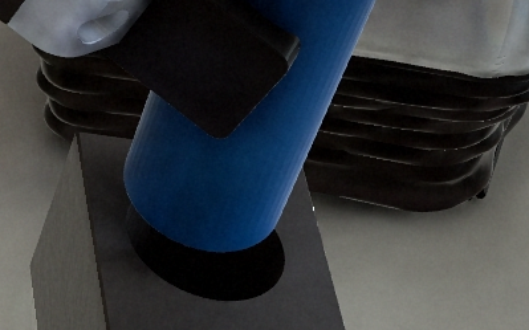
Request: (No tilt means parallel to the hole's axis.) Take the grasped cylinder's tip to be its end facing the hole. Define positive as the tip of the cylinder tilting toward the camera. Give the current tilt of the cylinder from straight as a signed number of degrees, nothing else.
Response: -4

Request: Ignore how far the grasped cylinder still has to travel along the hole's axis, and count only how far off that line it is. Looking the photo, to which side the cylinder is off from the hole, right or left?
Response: Left
